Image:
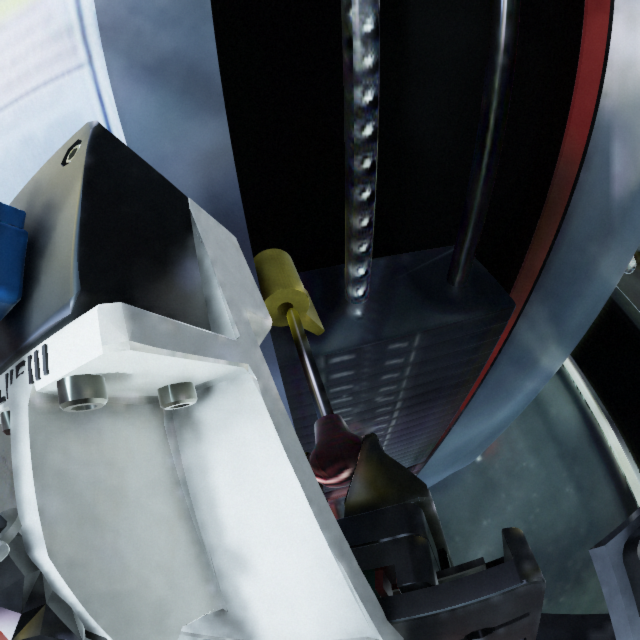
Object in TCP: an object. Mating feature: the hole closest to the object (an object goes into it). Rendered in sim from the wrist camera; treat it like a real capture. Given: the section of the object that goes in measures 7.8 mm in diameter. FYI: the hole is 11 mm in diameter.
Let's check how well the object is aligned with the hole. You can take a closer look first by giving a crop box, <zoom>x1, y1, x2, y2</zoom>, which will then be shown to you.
<zoom>240, 270, 340, 370</zoom>
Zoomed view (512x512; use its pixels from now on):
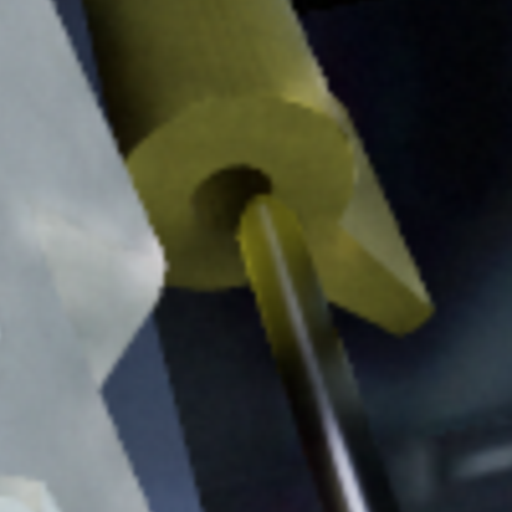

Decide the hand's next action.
Swing the object's tail end 7 degrees to the far side, pivoting on its leading end. Shift the object 3.2 mm left. Then guide it straight in.

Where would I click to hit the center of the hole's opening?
(232, 197)

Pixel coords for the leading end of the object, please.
(261, 206)

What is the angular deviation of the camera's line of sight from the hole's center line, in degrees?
45

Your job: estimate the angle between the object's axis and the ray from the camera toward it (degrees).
39

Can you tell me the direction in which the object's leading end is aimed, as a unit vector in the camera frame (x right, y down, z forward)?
[-0.26, -0.62, 0.74]

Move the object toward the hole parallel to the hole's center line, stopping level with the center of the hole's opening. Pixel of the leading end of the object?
(255, 191)

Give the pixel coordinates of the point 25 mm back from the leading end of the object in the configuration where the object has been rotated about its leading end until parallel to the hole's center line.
(312, 346)
